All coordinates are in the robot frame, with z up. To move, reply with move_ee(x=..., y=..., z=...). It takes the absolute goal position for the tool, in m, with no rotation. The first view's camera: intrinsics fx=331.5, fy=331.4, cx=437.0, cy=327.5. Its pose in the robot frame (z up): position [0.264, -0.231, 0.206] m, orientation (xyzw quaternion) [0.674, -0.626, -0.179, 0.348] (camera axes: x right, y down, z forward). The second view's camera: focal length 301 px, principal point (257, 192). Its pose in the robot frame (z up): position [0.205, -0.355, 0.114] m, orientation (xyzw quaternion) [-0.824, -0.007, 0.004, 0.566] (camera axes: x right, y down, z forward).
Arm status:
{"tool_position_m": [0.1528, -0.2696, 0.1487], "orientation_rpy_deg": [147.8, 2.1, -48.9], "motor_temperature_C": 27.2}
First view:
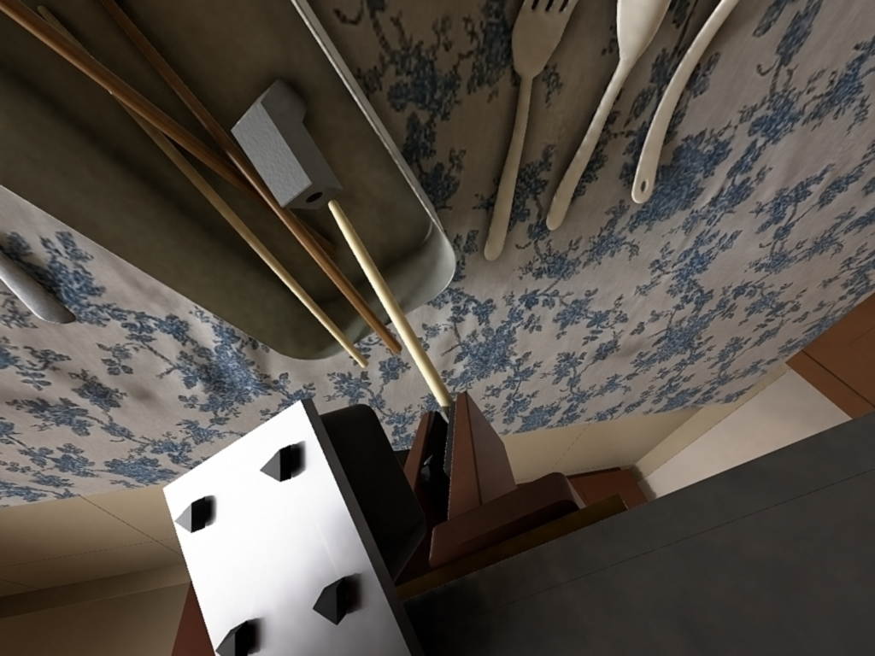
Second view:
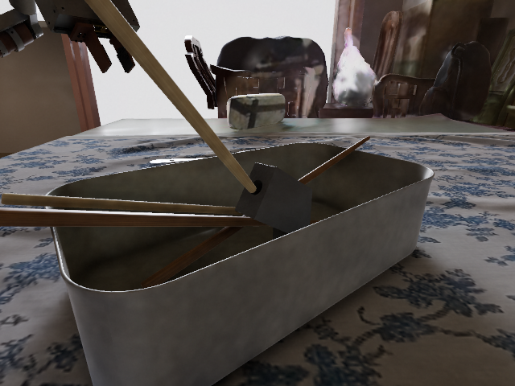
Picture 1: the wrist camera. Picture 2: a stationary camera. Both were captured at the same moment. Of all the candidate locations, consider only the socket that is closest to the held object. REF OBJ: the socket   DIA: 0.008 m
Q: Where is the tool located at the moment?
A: [0.1528, -0.2696, 0.1487]
